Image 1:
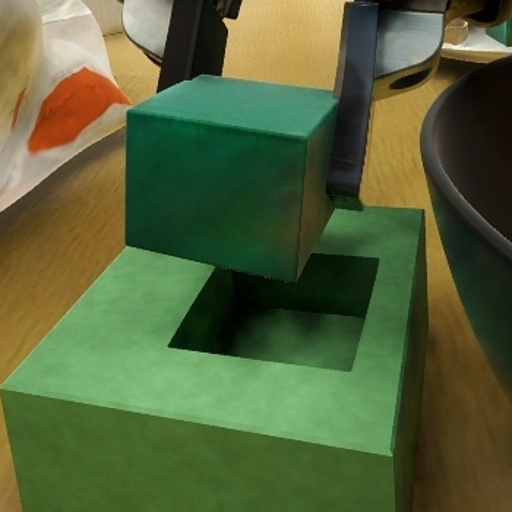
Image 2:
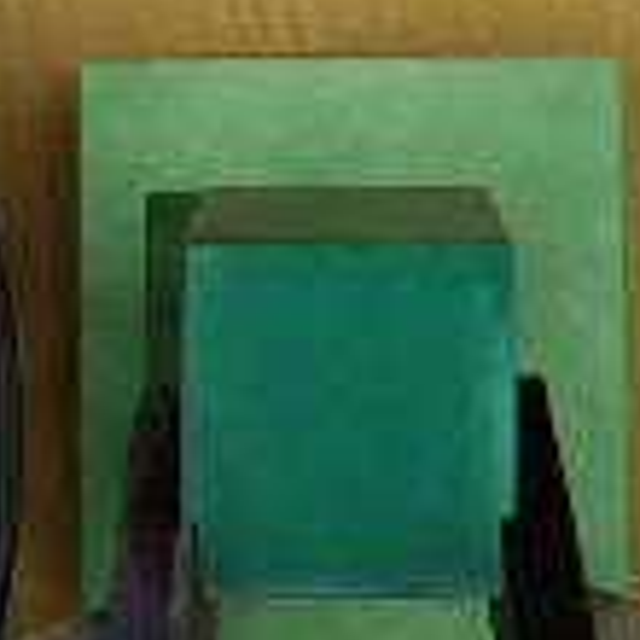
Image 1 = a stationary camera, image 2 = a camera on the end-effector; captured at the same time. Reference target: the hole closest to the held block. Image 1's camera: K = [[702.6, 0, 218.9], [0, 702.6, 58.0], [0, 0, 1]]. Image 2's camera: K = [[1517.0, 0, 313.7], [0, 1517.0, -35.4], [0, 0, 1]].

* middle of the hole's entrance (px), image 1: (281, 299)
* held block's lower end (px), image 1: (238, 226)
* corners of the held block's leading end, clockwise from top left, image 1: (121, 246), (194, 182), (336, 208), (297, 285)
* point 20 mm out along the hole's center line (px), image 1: (273, 204)
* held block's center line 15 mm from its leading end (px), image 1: (243, 148)
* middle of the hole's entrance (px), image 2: (285, 342)
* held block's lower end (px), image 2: (350, 340)
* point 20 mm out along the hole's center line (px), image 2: (297, 384)
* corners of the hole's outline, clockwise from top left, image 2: (142, 190), (423, 184), (427, 493), (144, 504)
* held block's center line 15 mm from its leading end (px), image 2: (346, 388)
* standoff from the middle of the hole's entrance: 17 mm
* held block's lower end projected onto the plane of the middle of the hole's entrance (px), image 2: (335, 310)
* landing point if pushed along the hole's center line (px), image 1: (246, 306)
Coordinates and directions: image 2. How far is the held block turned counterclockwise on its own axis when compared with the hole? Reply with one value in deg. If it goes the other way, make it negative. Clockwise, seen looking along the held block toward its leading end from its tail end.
0
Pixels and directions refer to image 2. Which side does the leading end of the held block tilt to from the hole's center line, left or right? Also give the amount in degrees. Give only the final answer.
7° right
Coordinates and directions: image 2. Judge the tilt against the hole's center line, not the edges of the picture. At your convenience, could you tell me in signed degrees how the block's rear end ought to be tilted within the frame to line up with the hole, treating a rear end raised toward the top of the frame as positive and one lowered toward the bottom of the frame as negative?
+6°
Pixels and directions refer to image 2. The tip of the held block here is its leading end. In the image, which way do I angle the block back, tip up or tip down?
Tip down
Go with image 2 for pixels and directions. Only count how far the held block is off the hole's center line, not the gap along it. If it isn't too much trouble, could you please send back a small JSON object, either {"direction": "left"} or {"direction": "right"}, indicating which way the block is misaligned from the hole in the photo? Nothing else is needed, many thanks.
{"direction": "right"}
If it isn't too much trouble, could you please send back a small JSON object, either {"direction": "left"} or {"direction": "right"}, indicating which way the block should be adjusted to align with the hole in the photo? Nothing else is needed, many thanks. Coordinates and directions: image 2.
{"direction": "left"}
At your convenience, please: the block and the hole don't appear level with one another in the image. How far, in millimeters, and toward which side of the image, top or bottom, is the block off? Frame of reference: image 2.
Toward the top, 4 mm
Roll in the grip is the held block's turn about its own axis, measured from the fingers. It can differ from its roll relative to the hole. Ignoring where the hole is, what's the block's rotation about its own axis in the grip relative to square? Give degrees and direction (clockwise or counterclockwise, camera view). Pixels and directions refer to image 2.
3° clockwise
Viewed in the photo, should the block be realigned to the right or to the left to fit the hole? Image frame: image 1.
Right
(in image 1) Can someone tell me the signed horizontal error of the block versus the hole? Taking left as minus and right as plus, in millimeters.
-7 mm
